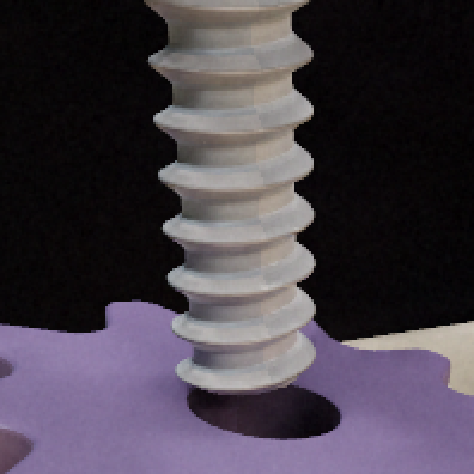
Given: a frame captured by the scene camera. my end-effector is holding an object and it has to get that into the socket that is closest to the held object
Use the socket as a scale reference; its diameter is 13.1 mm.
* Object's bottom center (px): [241, 378]
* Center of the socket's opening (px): [266, 406]
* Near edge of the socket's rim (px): [265, 437]
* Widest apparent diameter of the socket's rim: 154 px
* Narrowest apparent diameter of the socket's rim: 58 px
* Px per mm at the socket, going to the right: 11.7
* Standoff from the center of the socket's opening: 0.2 cm
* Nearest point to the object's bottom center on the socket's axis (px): [266, 385]
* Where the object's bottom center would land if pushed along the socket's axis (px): [240, 399]
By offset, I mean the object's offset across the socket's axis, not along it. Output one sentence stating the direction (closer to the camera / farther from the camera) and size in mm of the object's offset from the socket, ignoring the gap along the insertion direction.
The object is 1 mm farther from the camera.
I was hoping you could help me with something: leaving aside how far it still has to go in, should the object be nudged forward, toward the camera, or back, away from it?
forward
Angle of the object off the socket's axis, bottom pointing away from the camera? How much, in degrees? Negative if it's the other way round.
-1
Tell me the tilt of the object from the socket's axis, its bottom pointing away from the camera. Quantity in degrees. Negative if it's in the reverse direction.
-1
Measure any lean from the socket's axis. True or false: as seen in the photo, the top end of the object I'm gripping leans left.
True
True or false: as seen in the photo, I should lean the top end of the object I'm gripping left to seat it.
False
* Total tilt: 4°
